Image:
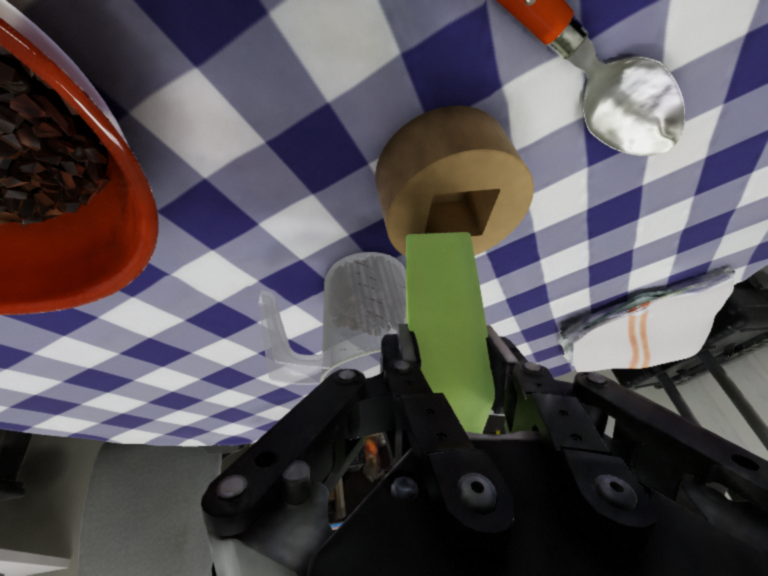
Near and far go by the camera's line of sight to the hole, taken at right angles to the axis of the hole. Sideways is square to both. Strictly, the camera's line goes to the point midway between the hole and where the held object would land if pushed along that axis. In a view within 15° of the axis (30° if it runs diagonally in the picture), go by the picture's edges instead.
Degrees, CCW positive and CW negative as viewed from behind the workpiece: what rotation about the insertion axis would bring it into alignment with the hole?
-6°
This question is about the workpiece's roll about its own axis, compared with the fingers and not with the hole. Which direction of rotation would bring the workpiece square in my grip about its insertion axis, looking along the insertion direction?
Clockwise
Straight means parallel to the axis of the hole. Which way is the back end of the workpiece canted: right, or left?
It's canted left.
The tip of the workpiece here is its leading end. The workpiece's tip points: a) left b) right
b
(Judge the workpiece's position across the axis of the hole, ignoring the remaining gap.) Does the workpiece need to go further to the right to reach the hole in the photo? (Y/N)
Y
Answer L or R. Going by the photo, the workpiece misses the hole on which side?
L
